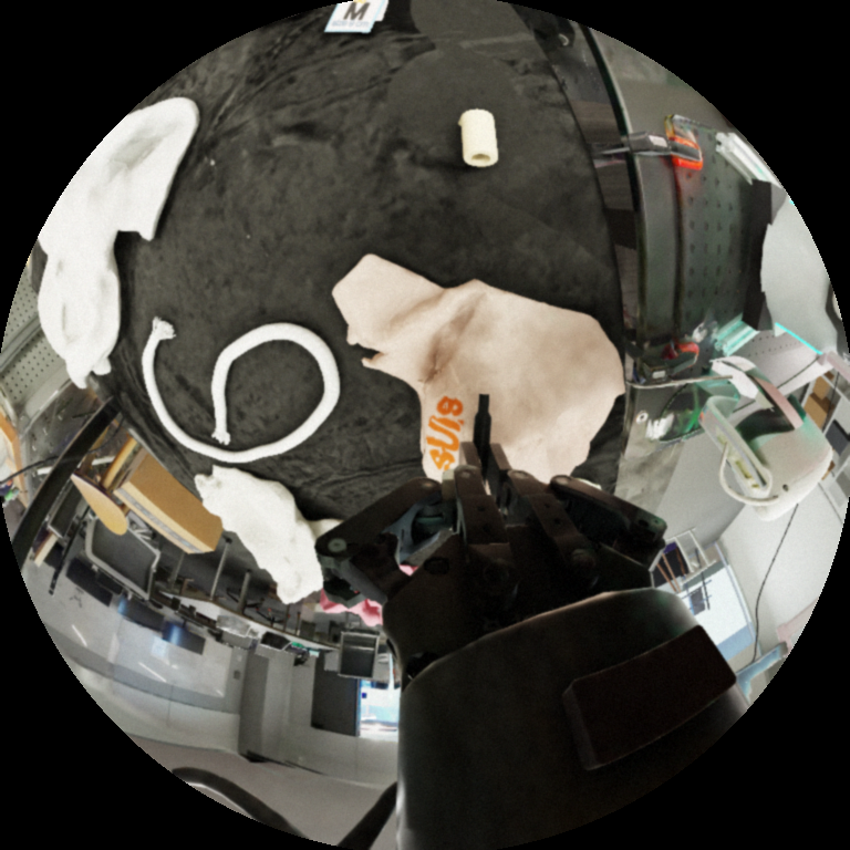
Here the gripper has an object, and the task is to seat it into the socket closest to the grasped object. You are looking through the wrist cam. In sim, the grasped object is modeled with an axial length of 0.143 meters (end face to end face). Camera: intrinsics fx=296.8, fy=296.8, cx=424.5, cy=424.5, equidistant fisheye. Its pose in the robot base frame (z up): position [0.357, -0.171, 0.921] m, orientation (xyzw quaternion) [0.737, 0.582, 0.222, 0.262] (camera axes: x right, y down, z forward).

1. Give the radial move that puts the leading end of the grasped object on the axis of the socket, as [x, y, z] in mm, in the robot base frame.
[2.5, 0.8, -5.7]
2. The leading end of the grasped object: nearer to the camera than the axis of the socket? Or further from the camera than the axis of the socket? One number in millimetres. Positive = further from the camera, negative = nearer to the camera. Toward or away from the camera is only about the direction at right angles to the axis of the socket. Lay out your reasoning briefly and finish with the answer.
Leading end at (484, 393), socket at (480, 158)
Gap along the axis ≈ 140.8 mm
Pushed straight in, it lands at (480, 153)
Its miss has a component of 5.3 px nearer to the camera
Scale that way ≈ 0.85 px/mm
Offset = 5.3 / 0.85 = 6.2 mm
Answer: -6.2
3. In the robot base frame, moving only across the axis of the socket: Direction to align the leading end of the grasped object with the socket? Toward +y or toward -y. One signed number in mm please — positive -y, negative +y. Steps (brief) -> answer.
Move to the right ≈ -0.1 mm, along [0.14, 0.97, 0.20]
Move further from the camera ≈ 6.3 mm, along [0.40, 0.14, -0.91]
y: -0.1 × 0.97 + 6.3 × 0.14 = 0.8 mm
Answer: -0.8
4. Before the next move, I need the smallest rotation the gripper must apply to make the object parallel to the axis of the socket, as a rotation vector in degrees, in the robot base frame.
[0, 3, 1]
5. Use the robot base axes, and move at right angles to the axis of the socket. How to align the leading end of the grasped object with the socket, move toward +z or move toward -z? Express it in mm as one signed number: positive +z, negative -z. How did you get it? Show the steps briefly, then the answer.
Move to the right ≈ -0.1 mm, along [0.14, 0.97, 0.20]
Move further from the camera ≈ 6.3 mm, along [0.40, 0.14, -0.91]
z: -0.1 × 0.2 + 6.3 × -0.91 = -5.8 mm
Answer: -5.8
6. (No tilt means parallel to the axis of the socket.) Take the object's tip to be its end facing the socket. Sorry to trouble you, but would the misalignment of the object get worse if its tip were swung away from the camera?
Yes
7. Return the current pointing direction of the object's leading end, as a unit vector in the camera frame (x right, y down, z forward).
[0.01, -0.96, -0.27]
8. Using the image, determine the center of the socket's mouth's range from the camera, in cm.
19.7 cm
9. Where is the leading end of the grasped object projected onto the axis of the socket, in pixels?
(484, 391)
